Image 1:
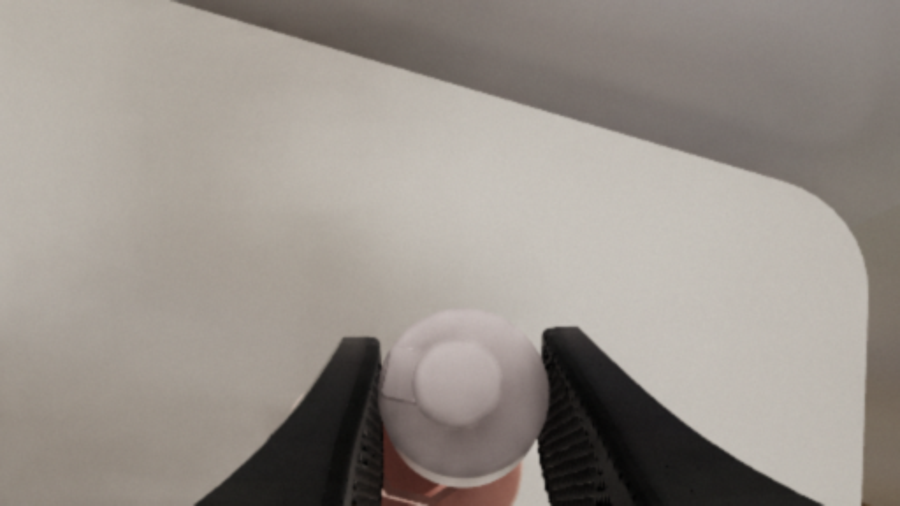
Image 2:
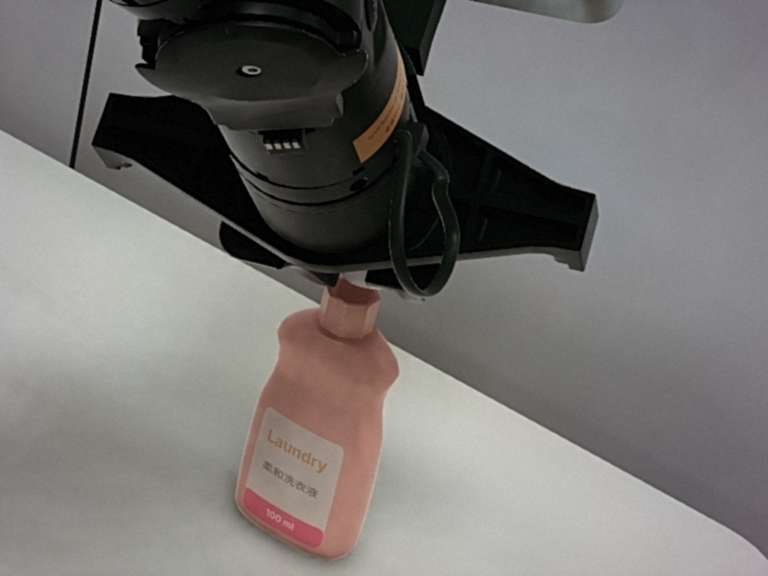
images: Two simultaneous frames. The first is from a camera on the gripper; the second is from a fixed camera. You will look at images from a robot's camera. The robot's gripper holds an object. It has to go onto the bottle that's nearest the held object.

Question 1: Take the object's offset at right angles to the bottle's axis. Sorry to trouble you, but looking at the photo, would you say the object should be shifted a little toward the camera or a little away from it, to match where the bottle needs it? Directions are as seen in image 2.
toward
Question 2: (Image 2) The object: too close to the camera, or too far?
Too far
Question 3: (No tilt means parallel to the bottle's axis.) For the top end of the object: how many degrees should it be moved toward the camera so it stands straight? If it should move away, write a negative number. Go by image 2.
+7°
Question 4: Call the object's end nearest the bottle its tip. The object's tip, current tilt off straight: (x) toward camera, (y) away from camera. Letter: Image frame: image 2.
x
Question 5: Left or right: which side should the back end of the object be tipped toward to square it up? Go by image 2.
Right
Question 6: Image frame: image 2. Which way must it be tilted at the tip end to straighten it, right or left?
left
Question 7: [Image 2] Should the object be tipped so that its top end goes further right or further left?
right
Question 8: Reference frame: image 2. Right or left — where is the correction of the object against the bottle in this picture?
Left
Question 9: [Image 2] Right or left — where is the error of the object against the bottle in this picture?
Right
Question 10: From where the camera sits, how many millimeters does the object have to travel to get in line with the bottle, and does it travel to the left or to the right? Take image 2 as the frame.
7 mm, to the left
